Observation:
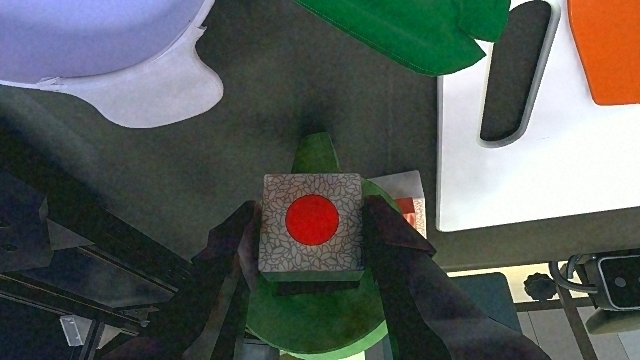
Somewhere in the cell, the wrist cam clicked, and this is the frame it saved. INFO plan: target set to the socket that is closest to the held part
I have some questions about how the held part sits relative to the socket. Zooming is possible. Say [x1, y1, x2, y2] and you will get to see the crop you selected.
[180, 130, 400, 350]
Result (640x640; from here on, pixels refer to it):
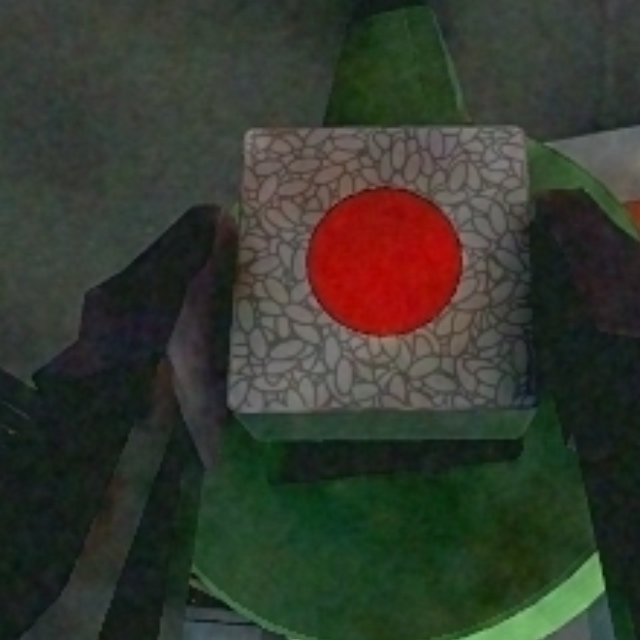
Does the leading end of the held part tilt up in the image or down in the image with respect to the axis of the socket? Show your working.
Leading end at (388, 306)
20 mm back along its center line: (384, 260)
If it were straight, that would be at (341, 238)
The difference has a component of 24.5 px down in the image
At about 7.17 px/mm, that's 24.5 / 7.17 = 3.4 mm
Its back end leans asin(3.4 / 20) = 10° that way, so its leading end points up in the image
Answer: Up
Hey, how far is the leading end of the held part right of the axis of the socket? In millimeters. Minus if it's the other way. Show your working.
Leading end at (388, 306), socket at (389, 347)
Gap along the axis ≈ 11.6 mm
Pushed straight in, it lands at (411, 340)
Its miss has a component of 21.5 px right
Scale that way ≈ 6.53 px/mm
Offset = 21.5 / 6.53 = 3.3 mm
Answer: 3.3
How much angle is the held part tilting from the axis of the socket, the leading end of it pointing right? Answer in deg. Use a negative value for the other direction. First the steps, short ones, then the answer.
Leading end at (388, 306)
20 mm back along its center line: (384, 260)
If it were straight, that would be at (341, 238)
The difference has a component of 41.3 px right
At about 7.83 px/mm, that's 41.3 / 7.83 = 5.3 mm
Its back end leans asin(5.3 / 20) = 15° that way, so its leading end points left
Answer: -15
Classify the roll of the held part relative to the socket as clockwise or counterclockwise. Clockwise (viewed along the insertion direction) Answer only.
Clockwise
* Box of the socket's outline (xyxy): [265, 219, 523, 486]
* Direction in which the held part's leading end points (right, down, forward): [0.01, 0.42, 0.91]
